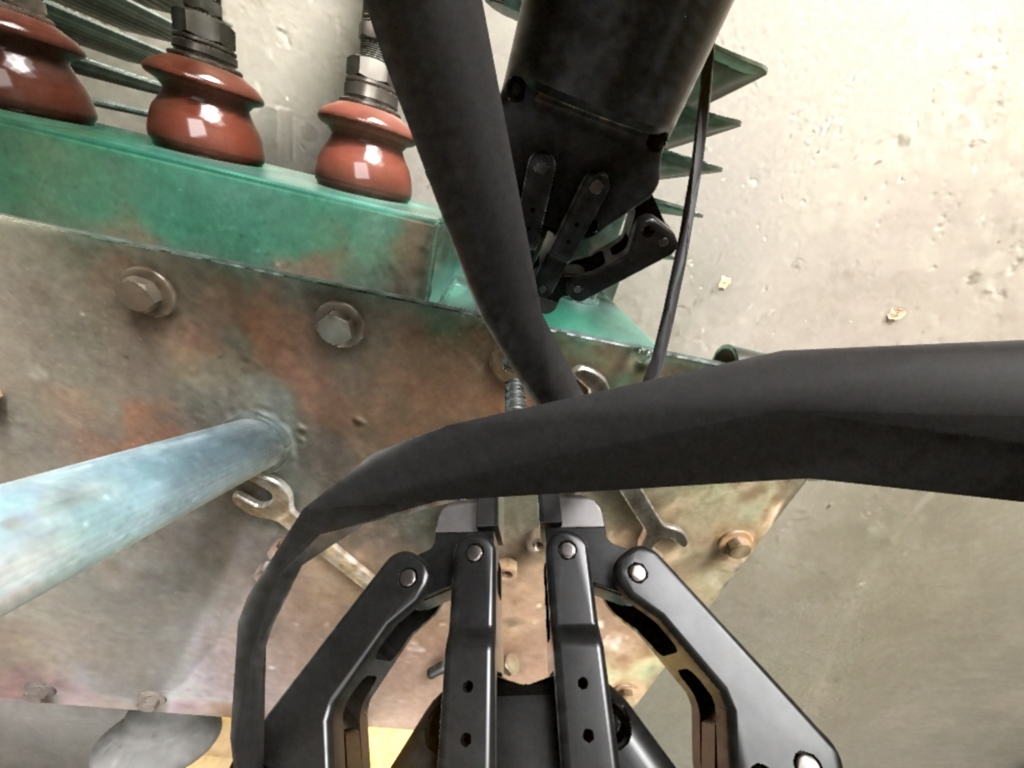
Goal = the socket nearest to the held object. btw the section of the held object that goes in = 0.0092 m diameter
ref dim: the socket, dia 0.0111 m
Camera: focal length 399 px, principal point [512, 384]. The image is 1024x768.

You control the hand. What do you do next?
Tilt the held object's tail end 3 deg toward the camera, pivoting on its leading end. Move the held object 2 mm away from the camera. Then slide it straight in.
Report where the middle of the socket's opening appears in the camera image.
[512, 363]
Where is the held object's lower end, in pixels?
[514, 385]
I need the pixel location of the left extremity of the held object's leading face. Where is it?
[504, 386]
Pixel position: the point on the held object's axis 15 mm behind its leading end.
[515, 403]
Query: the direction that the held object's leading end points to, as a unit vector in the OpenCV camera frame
[-0.02, -0.52, 0.86]
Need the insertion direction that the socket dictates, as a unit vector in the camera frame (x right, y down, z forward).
[-0.02, -0.48, 0.88]
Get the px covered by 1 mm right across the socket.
1.9
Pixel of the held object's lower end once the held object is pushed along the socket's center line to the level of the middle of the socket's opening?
[513, 361]
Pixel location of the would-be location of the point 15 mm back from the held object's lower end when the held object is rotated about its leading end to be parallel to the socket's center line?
[515, 402]
